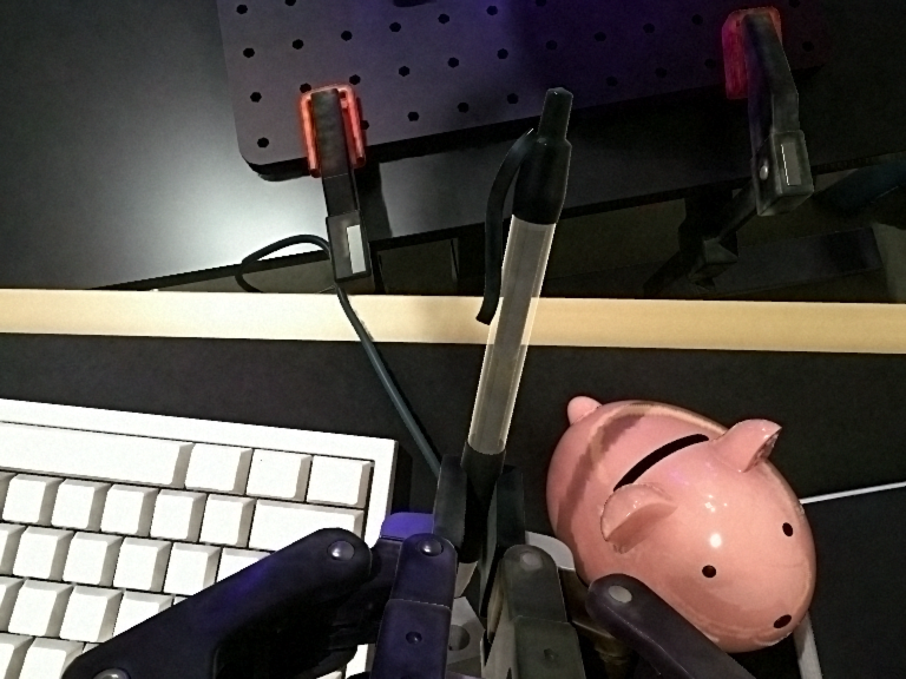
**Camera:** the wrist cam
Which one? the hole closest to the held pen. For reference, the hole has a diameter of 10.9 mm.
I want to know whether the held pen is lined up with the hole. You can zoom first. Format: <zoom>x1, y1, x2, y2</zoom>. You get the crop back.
<zoom>290, 409, 560, 679</zoom>
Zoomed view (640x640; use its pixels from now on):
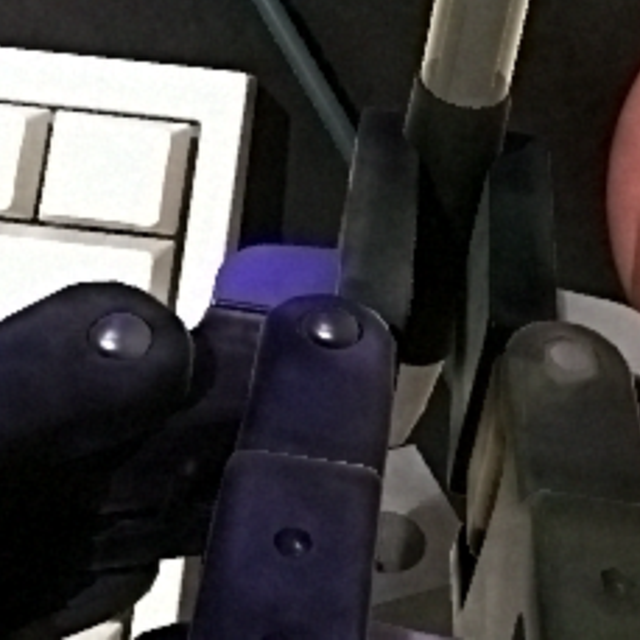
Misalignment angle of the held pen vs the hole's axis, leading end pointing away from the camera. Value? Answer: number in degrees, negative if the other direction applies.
+5.7
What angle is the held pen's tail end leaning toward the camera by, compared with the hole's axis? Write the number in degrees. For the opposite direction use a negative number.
+5.7
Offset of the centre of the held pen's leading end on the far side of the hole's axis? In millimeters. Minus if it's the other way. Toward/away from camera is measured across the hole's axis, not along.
-8.4
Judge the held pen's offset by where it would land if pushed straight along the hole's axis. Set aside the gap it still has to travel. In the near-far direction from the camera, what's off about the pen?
It's too near the camera.
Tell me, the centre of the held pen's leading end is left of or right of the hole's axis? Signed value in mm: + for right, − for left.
-1.0
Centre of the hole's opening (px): (386, 541)
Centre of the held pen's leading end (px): (391, 434)
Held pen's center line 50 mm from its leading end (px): (457, 115)
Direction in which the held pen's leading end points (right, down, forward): [-0.15, 0.88, 0.46]
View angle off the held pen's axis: 43.0 degrees
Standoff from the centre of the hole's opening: 25.5 mm
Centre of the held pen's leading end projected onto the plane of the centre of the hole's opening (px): (373, 589)
